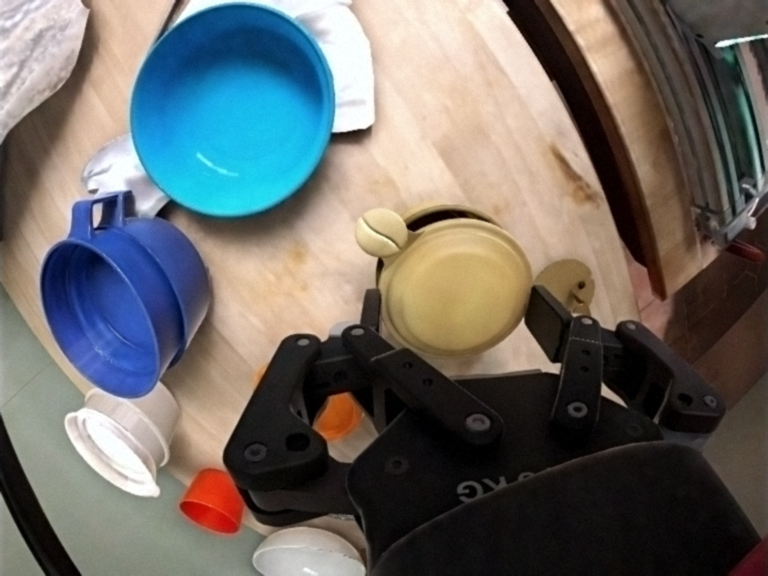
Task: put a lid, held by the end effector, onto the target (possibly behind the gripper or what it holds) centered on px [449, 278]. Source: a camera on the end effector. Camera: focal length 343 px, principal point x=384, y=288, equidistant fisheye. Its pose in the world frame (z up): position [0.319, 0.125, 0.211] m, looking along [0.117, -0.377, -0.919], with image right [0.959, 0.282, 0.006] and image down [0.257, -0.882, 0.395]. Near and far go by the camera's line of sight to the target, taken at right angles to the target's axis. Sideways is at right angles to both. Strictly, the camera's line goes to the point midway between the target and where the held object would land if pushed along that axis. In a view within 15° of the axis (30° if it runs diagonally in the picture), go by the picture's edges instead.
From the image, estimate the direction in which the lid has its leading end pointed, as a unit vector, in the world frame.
[-0.01, 0.10, -1.00]

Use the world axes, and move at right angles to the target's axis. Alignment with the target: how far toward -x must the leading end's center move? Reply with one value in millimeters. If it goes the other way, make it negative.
4.4

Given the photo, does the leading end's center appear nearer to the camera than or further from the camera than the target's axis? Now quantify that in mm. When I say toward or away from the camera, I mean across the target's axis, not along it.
further, 6.5 mm

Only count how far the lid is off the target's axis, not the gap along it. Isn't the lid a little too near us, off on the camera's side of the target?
No

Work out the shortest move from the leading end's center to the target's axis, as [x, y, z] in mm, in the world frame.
[-4.4, 4.8, 0.0]

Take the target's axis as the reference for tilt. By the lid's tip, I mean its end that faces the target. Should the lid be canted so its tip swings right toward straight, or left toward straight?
Left

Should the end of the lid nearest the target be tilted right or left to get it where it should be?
left

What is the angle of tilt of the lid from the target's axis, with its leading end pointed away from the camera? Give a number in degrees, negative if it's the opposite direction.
-4

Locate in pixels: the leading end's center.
x=457, y=295

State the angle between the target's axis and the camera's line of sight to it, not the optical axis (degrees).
24°

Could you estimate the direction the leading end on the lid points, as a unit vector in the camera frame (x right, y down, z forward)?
[0.01, -0.48, 0.88]

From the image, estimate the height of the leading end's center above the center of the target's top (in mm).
5.7 mm

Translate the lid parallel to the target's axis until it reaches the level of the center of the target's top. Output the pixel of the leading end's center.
x=454, y=290

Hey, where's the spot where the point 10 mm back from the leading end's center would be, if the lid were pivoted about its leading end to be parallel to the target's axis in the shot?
x=461, y=304
